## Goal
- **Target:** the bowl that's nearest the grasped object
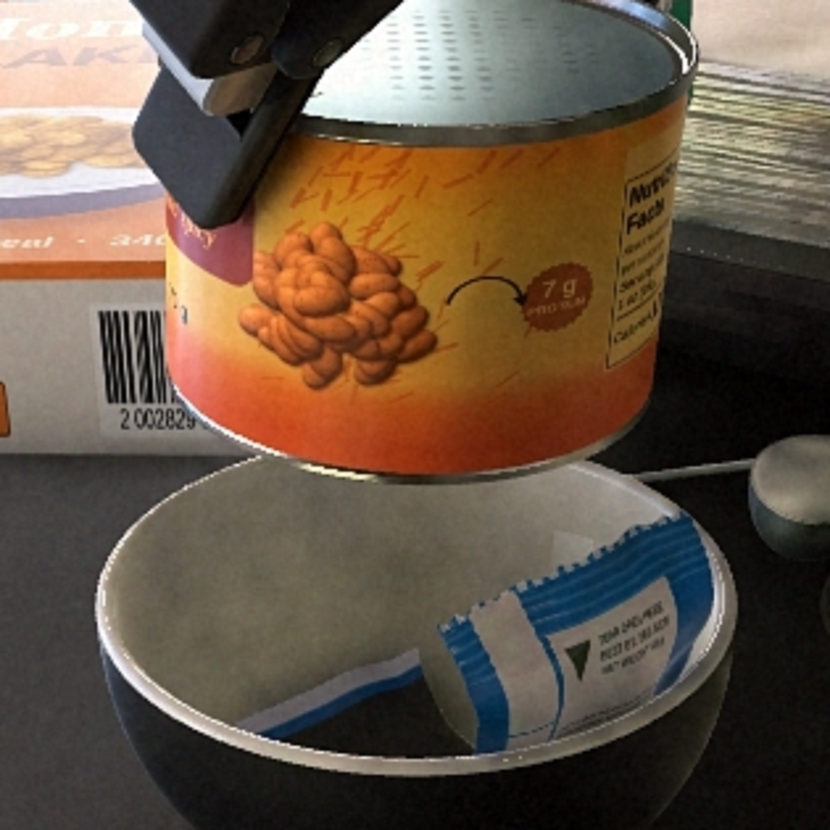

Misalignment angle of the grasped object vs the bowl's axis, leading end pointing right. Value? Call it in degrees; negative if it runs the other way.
-4
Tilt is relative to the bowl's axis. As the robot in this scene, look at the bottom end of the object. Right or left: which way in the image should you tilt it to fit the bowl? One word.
right
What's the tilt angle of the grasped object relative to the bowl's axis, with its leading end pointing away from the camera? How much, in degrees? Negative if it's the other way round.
1
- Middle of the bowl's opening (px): (408, 576)
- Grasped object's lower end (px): (405, 366)
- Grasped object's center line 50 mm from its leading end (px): (420, 92)
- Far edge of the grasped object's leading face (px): (403, 269)
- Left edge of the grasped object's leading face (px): (166, 358)
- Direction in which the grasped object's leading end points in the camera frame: [0.02, 0.88, 0.48]
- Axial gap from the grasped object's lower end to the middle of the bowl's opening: 42.6 mm
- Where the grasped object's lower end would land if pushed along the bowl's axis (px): (409, 574)
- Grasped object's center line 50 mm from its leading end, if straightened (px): (400, 90)
